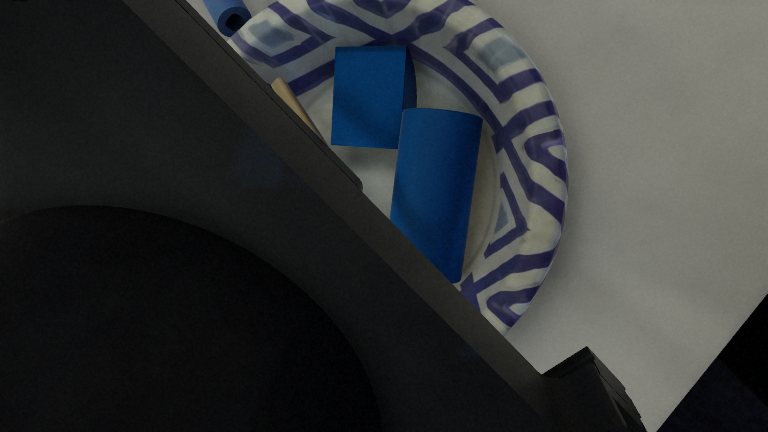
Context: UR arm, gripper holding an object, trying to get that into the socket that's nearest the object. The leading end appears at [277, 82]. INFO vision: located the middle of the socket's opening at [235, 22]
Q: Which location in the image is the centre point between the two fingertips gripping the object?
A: [414, 276]

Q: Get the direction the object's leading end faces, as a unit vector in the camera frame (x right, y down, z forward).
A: [-0.53, -0.78, 0.33]

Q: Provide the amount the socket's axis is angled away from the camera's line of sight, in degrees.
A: 41

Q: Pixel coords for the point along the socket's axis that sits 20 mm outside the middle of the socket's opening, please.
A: [253, 53]

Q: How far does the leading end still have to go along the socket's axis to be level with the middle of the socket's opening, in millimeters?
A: 40 mm

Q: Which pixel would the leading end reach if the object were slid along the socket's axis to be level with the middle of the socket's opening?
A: [239, 18]

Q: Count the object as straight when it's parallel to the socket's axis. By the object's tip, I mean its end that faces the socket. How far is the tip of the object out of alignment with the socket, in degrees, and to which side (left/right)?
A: 2 degrees, left

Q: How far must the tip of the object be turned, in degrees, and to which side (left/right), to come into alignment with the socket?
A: 2 degrees, right

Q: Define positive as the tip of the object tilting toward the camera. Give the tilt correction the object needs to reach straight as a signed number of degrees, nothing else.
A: -3

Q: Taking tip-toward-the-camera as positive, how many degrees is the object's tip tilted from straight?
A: 3 degrees

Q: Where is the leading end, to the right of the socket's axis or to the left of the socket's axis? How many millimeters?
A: 2 mm right

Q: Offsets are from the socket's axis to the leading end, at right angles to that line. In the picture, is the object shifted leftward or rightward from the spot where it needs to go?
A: It's shifted rightward.

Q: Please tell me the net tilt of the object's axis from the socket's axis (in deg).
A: 4
